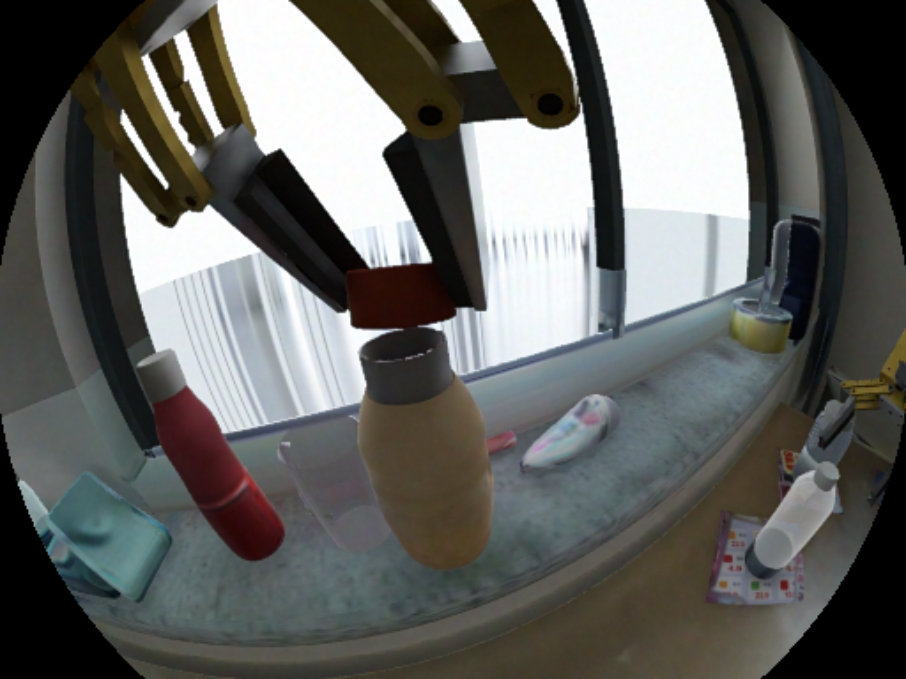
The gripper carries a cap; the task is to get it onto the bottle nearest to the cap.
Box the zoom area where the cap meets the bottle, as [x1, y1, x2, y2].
[290, 200, 510, 420]
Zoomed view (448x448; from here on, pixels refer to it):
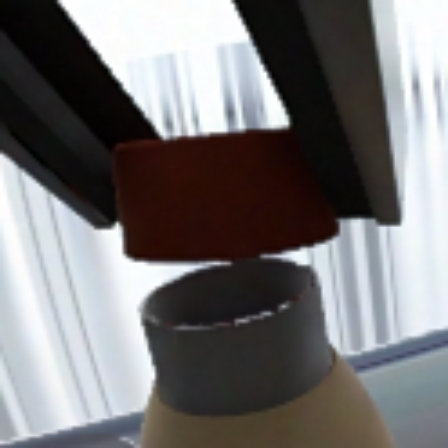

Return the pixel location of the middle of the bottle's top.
[227, 289]

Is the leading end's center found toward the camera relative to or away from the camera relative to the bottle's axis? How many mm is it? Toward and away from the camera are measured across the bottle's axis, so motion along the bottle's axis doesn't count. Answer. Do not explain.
3 mm toward

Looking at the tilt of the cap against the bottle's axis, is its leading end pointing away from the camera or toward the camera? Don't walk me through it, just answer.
Toward

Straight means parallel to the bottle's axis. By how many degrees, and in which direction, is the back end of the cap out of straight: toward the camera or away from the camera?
7°, away from the camera

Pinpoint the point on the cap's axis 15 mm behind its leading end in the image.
[223, 159]

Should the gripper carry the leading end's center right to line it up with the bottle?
No

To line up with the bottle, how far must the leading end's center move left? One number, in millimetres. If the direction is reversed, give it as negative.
2

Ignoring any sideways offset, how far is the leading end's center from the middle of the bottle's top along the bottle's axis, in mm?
11 mm

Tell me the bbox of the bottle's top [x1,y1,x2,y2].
[138, 257, 319, 330]

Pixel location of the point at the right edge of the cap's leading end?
[337, 229]

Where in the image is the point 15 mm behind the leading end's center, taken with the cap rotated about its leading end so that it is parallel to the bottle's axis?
[217, 161]

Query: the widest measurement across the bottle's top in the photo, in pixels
184

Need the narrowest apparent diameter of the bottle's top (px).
65

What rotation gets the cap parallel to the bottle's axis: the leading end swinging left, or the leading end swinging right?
Right

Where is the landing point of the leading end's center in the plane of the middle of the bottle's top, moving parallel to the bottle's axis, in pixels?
[240, 292]

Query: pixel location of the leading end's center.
[231, 240]
